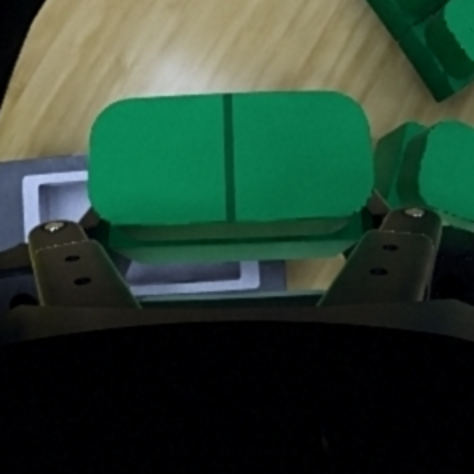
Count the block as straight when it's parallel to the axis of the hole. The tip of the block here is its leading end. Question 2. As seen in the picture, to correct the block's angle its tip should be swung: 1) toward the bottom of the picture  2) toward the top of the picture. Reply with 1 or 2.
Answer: 2
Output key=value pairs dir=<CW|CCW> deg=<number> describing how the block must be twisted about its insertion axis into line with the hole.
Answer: dir=CCW deg=2
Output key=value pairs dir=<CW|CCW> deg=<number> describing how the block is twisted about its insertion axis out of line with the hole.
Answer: dir=CW deg=2
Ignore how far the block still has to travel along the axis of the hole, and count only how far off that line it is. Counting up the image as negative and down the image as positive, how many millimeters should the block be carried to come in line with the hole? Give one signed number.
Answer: +6.3 mm
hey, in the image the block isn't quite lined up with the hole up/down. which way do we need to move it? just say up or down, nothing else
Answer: down
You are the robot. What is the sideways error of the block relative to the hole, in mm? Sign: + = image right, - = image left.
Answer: +33.6 mm
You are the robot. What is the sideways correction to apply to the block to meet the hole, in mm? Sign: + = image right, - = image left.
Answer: -33.6 mm
